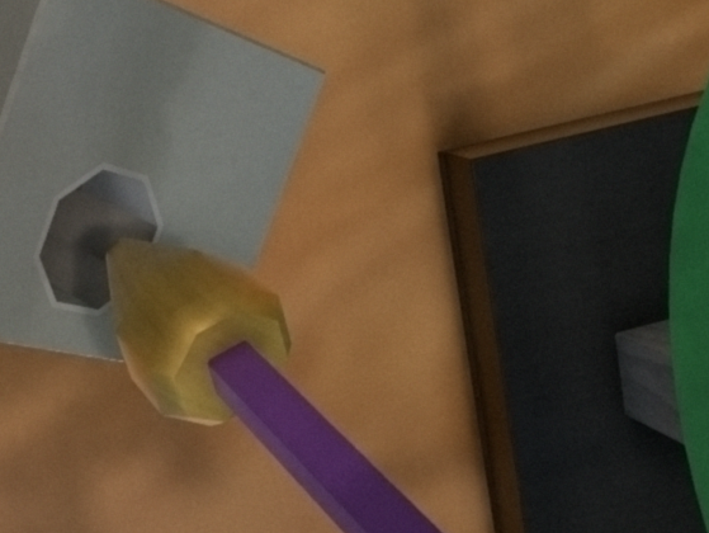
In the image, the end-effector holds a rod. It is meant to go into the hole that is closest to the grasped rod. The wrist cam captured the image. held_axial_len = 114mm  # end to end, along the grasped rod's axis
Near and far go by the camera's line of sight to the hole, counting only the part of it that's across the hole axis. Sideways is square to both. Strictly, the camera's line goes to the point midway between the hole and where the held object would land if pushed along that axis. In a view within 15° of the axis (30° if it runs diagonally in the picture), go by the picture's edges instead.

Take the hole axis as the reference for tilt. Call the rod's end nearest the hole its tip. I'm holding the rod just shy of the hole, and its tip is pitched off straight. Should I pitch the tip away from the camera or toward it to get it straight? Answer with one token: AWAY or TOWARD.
TOWARD
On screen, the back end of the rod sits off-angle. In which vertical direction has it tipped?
Down
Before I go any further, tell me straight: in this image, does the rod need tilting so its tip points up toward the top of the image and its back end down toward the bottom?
No
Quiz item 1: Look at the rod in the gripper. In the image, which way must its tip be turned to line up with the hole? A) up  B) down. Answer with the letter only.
B
